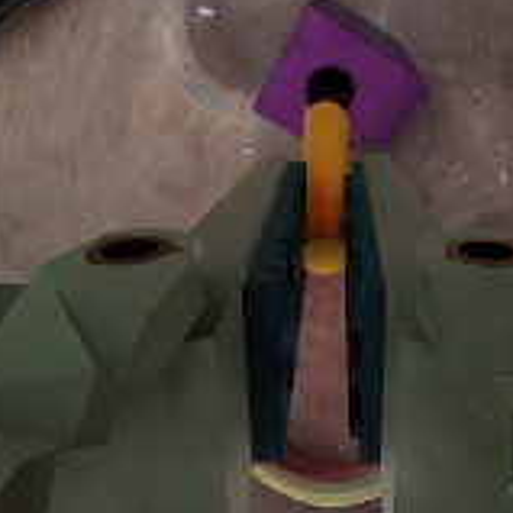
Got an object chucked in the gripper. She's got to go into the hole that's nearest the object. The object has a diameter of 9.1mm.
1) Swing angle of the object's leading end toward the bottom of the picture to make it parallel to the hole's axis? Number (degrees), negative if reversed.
15.3

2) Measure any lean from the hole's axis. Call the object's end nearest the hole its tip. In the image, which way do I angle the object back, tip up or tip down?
Tip down

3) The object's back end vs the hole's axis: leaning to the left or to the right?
Right

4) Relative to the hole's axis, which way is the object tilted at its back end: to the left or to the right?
Right

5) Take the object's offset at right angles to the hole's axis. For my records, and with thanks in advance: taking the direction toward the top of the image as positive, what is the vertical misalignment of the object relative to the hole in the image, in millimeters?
+2 mm

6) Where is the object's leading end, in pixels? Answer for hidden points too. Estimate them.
[326, 114]

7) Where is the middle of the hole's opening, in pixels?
[329, 91]

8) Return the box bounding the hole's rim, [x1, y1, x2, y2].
[304, 65, 354, 116]

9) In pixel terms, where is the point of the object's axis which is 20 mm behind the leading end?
[325, 170]

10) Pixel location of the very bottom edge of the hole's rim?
[330, 116]

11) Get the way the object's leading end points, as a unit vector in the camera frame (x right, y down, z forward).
[-0.01, -0.70, 0.71]

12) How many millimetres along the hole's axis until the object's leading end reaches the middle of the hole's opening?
Can't tell exactly from nearly end-on: probably 26 to 43 mm. A side view would settle it.

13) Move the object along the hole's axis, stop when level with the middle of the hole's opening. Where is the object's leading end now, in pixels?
[334, 83]

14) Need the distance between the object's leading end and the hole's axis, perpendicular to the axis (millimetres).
2
